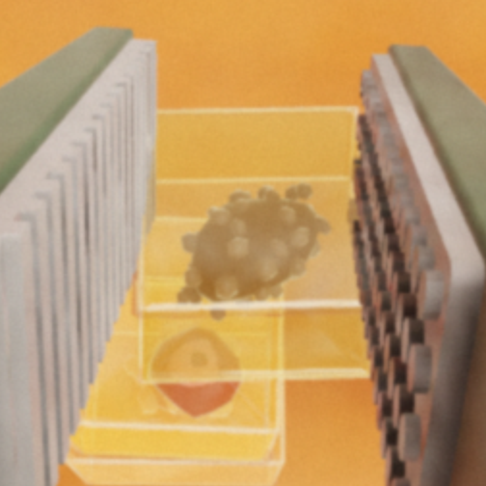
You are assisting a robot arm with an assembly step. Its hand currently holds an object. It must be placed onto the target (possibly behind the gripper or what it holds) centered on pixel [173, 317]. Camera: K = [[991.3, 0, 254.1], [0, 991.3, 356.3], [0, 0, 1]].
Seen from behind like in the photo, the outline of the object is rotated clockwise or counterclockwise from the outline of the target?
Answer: counterclockwise
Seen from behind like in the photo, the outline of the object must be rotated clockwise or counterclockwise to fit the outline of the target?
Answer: clockwise
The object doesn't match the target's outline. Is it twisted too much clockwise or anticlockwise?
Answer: anticlockwise
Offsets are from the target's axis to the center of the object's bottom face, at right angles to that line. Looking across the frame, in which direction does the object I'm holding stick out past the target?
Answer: To the right.
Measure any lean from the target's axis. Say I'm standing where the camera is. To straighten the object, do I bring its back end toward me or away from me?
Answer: Toward
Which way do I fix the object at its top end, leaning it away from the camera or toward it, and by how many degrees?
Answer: Toward the camera, 4°
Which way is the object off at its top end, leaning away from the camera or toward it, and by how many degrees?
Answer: Away from the camera, 4°
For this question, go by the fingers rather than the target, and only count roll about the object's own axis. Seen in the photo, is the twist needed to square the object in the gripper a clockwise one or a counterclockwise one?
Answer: It's a clockwise twist.
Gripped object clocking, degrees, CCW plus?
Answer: +6°
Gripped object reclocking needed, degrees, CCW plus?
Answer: -6°
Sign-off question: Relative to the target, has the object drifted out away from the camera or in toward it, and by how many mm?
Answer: Out away from the camera, 3 mm
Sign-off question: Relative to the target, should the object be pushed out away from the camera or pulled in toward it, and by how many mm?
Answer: In toward the camera, 3 mm
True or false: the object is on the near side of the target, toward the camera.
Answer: False
